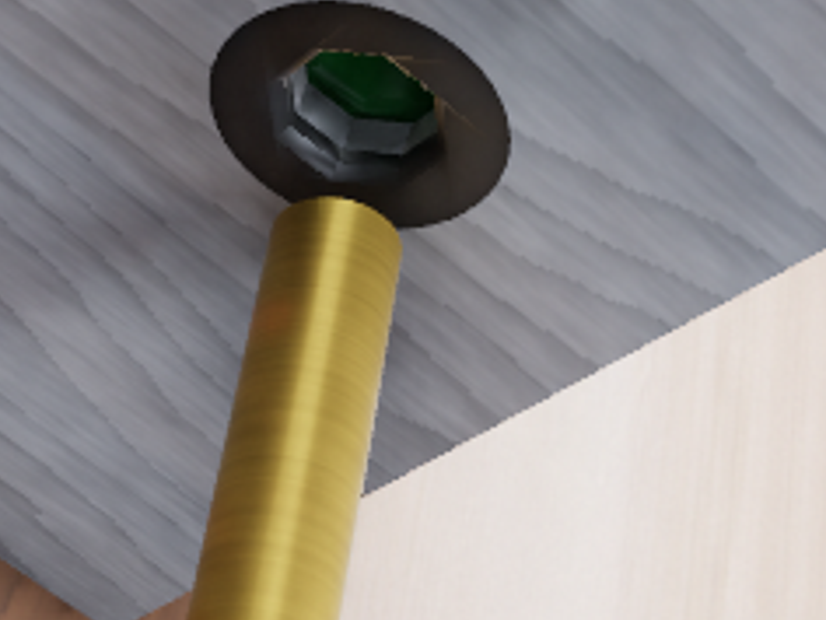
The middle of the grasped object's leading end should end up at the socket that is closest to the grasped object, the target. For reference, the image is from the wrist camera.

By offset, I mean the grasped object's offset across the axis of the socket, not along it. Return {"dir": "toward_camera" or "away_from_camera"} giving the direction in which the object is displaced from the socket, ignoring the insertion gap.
{"dir": "away_from_camera"}

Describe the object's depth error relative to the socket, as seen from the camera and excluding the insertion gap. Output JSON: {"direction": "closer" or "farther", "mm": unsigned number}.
{"direction": "farther", "mm": 7.9}

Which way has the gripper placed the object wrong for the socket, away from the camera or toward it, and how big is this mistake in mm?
Away from the camera, 7.9 mm.

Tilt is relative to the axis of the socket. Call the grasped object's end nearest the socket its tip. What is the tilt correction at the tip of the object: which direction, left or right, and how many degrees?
Right, 7.4°
